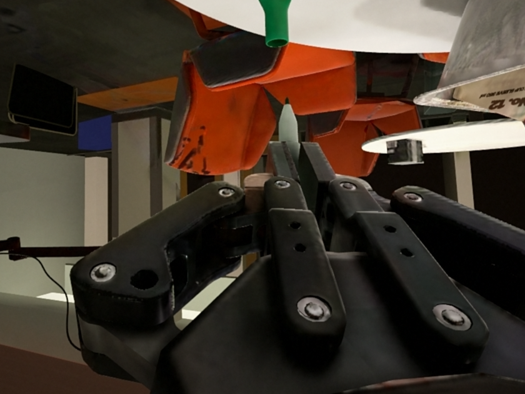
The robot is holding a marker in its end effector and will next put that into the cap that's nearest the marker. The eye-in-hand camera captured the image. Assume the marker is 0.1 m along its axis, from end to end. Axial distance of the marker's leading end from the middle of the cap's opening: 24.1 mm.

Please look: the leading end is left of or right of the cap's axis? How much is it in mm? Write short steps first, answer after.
Leading end at (286, 95), cap at (277, 43)
Gap along the axis ≈ 24.1 mm
Pushed straight in, it lands at (285, 46)
Its miss has a component of 7.7 px right
Scale that way ≈ 2.16 px/mm
Offset = 7.7 / 2.16 = 3.6 mm
Final answer: 3.6 mm right
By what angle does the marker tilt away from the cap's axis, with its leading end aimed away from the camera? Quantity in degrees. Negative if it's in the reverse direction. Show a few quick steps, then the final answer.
If it were straight, the marker would be seen about 76° from end-on
It's seen about 62° from end-on
Its back end leans 76 - 62 = 14° closer to the camera, so its leading end points farther from the camera
Final answer: 14
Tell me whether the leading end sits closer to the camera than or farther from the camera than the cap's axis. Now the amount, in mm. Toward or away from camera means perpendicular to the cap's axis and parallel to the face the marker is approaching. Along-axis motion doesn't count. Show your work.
Leading end at (286, 95), cap at (277, 43)
Gap along the axis ≈ 24.1 mm
Pushed straight in, it lands at (285, 46)
Its miss has a component of 4.3 px farther from the camera
Scale that way ≈ 0.8 px/mm
Offset = 4.3 / 0.8 = 5.4 mm
Final answer: 5.4 mm farther
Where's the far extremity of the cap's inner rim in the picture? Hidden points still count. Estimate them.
(277, 46)
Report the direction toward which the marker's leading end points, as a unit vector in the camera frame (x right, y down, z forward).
[0.03, -0.95, 0.32]
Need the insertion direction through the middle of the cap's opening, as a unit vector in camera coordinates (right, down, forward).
[-0.02, -1.00, 0.10]
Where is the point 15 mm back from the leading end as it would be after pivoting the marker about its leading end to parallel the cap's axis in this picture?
(288, 127)
